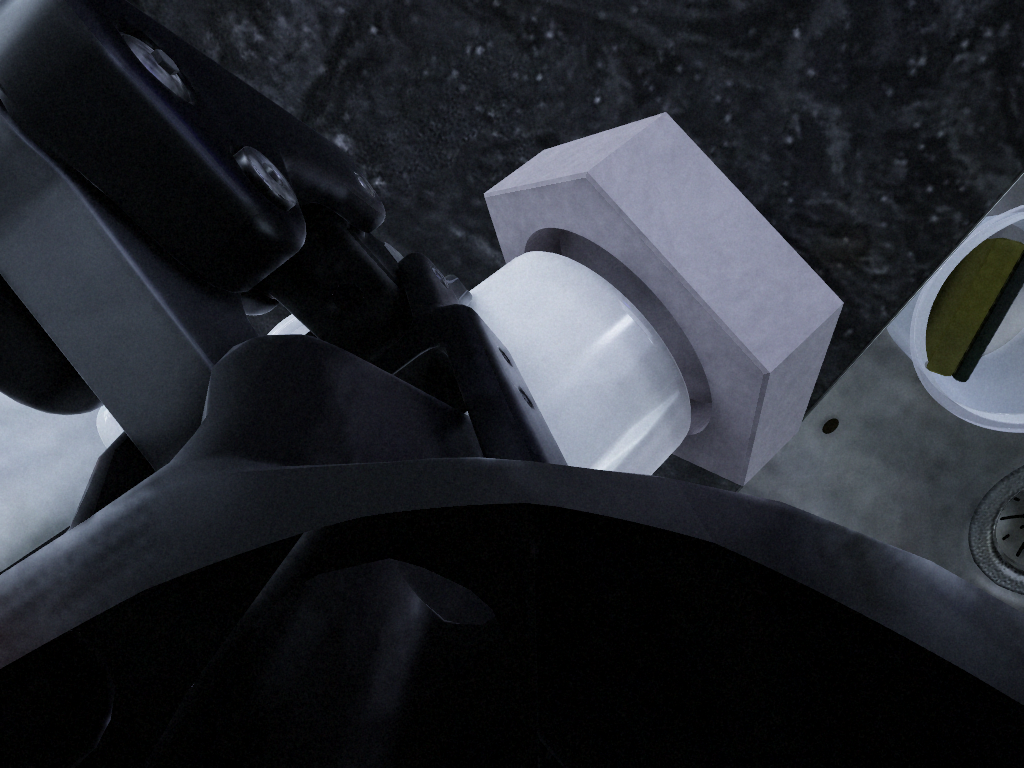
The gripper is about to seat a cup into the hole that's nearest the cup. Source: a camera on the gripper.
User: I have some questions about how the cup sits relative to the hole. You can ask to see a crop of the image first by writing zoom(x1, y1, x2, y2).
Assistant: zoom(430, 150, 780, 500)
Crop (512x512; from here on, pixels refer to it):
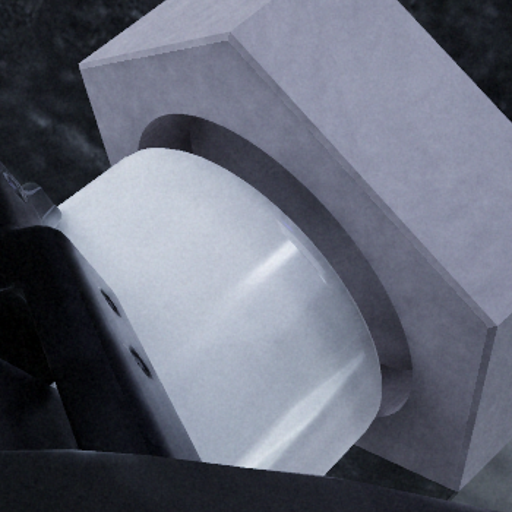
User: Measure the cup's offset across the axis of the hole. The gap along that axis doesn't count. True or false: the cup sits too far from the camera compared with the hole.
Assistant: True
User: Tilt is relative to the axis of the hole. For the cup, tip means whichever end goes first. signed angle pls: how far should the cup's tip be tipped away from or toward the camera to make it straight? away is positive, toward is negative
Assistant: -3°
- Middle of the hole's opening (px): (261, 274)
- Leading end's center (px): (243, 293)
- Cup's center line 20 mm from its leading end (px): (167, 360)
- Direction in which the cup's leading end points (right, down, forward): [0.73, -0.62, 0.28]
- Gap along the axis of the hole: 4.5 mm
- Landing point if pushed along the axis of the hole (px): (260, 278)
